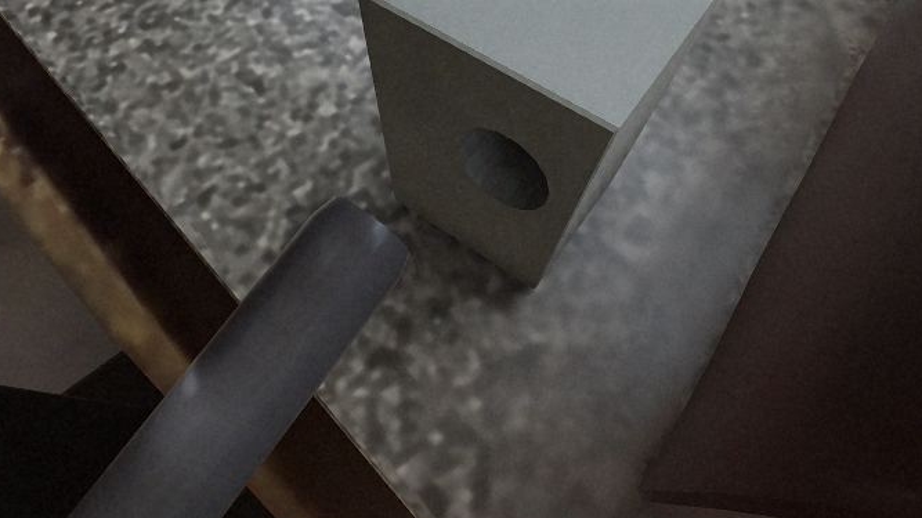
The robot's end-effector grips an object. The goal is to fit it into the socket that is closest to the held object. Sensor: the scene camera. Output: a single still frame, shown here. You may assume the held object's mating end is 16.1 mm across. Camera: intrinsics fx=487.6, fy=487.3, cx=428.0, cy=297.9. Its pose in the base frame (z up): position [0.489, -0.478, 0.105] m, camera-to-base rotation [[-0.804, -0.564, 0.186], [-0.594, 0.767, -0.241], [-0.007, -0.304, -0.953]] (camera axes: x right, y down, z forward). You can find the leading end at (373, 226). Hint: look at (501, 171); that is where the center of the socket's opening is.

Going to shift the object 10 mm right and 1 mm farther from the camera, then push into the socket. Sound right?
Not yet. Swing the object's tail end 7.0° closer to the camera, pivoting on its leading end. Then make that move, and push it straight in.

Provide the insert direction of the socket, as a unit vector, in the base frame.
[0.00, -1.00, 0.00]

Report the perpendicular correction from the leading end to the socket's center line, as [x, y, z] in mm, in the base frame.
[-9.3, 0.0, -3.9]

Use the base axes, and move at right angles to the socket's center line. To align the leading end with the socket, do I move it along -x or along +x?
-x

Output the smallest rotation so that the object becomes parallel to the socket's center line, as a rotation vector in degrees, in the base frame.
[7, 0, 0]
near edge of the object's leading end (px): (376, 217)
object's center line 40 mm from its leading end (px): (200, 448)
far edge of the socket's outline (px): (482, 190)
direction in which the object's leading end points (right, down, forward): [0.59, -0.80, 0.12]

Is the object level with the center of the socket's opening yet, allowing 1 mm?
no
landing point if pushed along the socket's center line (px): (456, 128)
